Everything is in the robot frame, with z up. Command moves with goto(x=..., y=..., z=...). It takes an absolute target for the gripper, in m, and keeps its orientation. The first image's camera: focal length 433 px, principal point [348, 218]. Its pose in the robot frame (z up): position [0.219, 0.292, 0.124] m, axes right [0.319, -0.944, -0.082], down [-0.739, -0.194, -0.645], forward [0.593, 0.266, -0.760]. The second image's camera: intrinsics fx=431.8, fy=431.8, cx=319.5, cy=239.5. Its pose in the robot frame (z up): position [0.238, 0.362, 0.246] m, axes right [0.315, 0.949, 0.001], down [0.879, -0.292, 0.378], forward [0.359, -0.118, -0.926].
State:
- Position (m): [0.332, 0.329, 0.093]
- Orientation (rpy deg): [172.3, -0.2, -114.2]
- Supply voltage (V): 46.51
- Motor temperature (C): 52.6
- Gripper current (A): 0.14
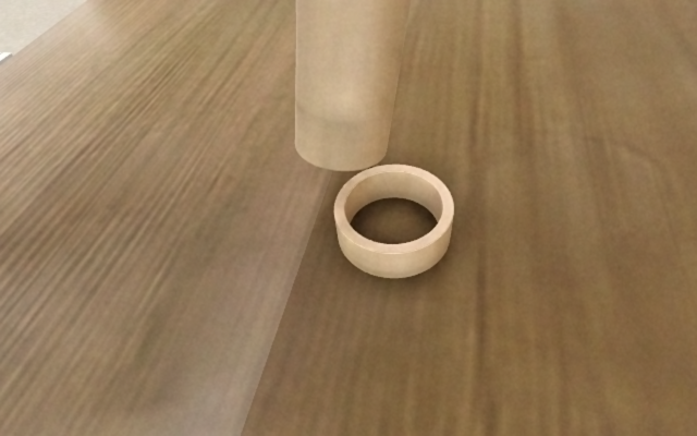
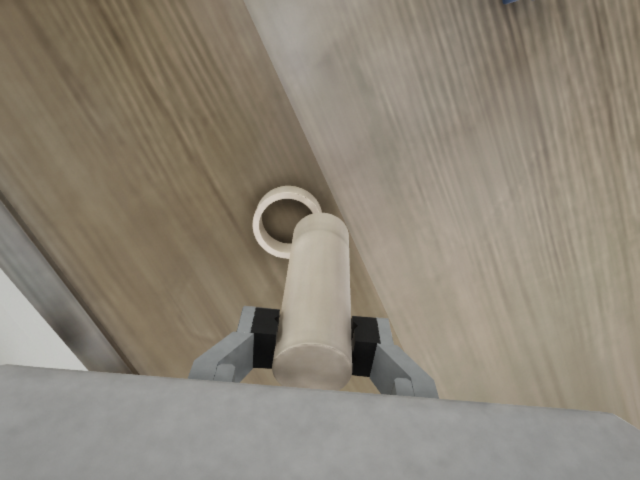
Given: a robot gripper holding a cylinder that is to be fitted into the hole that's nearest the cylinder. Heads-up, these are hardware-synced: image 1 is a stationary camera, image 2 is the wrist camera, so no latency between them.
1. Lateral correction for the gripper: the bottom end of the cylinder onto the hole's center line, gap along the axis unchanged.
goto(x=0.327, y=0.310, z=0.093)
